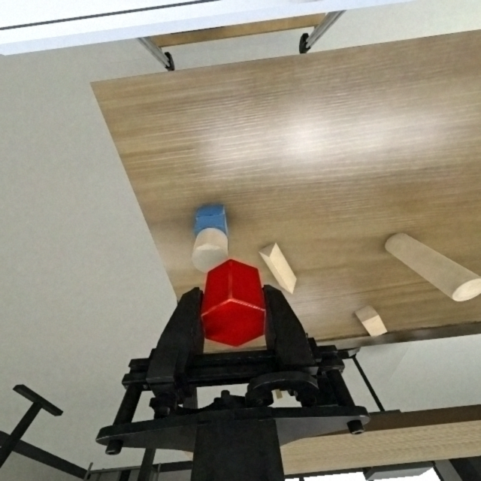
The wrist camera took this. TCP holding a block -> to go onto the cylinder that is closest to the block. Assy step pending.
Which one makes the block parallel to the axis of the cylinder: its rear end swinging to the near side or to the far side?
Far side
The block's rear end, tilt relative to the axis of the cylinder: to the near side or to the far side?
Near side
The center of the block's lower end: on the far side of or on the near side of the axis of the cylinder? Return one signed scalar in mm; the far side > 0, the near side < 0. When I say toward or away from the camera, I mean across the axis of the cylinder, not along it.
9
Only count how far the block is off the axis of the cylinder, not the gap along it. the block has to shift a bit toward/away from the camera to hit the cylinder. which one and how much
toward, 9 mm
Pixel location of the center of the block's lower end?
(233, 281)
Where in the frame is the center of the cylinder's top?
(209, 259)
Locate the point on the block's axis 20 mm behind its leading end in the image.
(233, 300)
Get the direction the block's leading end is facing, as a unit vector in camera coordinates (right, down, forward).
[-0.04, -0.46, 0.89]
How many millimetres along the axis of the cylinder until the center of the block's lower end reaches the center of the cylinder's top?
14 mm
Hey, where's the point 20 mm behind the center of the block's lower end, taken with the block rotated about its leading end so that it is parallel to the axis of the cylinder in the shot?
(233, 301)
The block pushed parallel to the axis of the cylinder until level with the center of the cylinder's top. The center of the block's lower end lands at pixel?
(233, 269)
